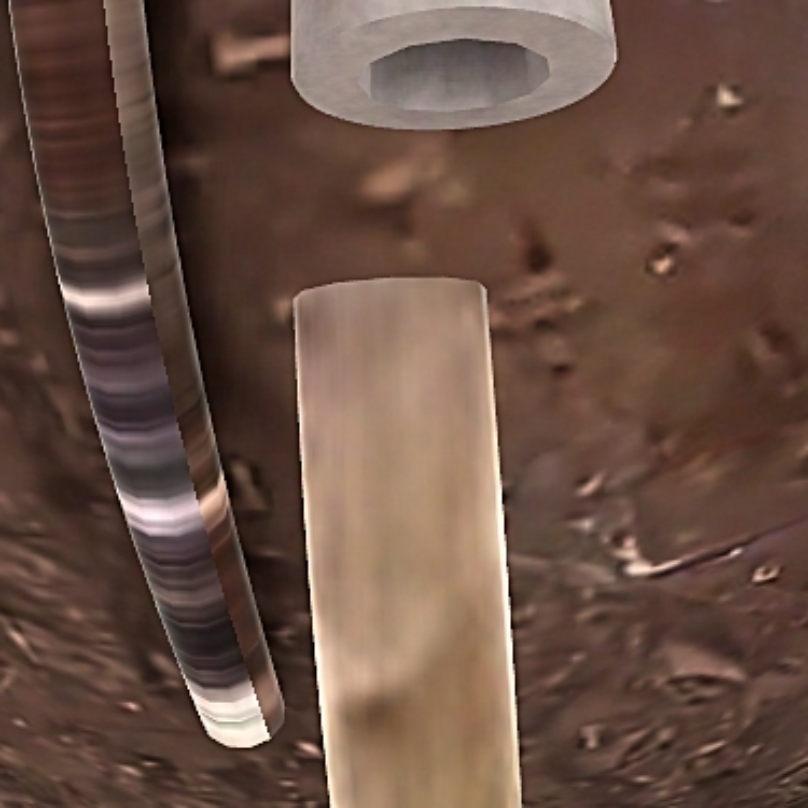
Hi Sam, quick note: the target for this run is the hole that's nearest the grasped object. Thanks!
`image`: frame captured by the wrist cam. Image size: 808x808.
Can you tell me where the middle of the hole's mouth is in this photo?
x=455, y=79

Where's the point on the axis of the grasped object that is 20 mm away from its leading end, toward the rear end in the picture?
x=403, y=503

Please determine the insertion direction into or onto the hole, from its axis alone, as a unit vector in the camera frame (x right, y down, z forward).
[-0.06, -0.97, 0.24]

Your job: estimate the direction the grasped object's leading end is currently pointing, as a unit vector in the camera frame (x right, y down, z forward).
[-0.07, -0.96, 0.27]

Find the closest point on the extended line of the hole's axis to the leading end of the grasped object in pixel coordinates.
x=469, y=288

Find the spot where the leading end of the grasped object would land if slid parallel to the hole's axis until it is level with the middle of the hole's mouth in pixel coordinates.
x=380, y=85

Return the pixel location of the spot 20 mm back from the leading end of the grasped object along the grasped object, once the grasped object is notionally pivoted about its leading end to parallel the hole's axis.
x=401, y=503

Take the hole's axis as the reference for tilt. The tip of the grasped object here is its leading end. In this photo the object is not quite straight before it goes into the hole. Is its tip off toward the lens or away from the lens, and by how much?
Away from the lens, 2°

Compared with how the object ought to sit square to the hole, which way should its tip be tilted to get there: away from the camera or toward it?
Toward it

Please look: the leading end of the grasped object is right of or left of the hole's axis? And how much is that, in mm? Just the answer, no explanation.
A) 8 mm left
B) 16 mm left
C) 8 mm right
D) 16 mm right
A

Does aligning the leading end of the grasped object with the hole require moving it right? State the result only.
Yes
